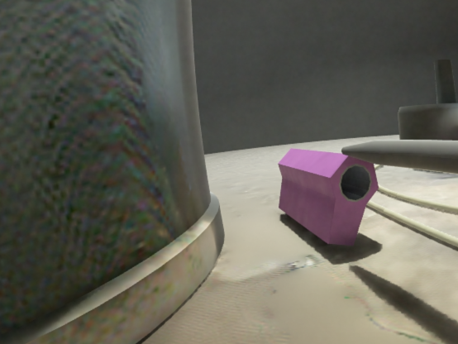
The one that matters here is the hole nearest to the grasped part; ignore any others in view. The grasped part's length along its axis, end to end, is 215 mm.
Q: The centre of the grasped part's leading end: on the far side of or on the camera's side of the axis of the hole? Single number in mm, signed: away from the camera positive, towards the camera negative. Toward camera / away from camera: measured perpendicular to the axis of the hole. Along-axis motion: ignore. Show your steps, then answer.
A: Leading end at (344, 150), hole at (355, 183)
Gap along the axis ≈ 0.9 mm
Pushed straight in, it lands at (343, 150)
Its miss has a component of 18.2 px towards the camera
Scale that way ≈ 2.94 px/mm
Offset = 18.2 / 2.94 = 6.2 mm
=> -6.2
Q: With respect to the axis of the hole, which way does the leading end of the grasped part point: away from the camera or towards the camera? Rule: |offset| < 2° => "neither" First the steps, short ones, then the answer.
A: If it were straight, the grasped part would be seen about 30° from end-on
It's seen about 31° from end-on
Its rear end leans 31 - 30 = 1° away from the camera, so its leading end points towards the camera
=> neither
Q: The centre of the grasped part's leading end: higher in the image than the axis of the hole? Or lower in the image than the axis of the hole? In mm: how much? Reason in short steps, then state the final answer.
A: Leading end at (344, 150), hole at (355, 183)
Gap along the axis ≈ 0.9 mm
Pushed straight in, it lands at (343, 150)
Its miss has a component of 29.7 px up in the image
Scale that way ≈ 3.44 px/mm
Offset = 29.7 / 3.44 = 8.6 mm
=> higher, 8.6 mm
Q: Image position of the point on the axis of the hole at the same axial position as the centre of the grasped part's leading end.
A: (357, 183)
